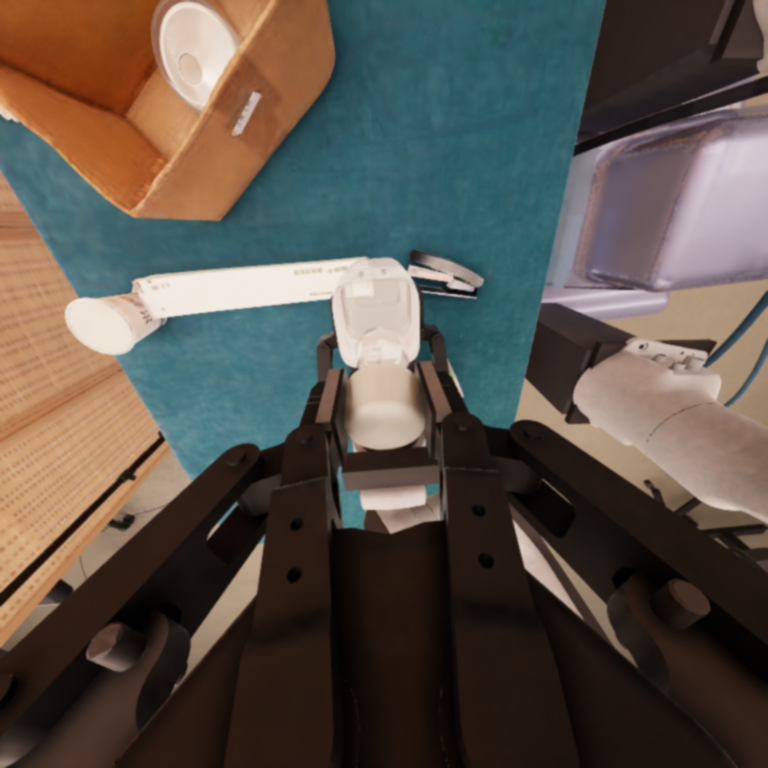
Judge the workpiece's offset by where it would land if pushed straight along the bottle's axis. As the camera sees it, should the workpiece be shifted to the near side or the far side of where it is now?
the near side
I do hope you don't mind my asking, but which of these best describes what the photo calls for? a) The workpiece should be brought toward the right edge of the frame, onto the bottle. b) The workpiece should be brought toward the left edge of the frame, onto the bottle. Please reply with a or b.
a
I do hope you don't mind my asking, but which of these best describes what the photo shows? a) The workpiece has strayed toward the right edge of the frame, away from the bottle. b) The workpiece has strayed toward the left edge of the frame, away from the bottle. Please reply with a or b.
b
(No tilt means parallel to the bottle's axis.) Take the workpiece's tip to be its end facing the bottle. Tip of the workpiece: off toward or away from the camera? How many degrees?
Toward, 17°
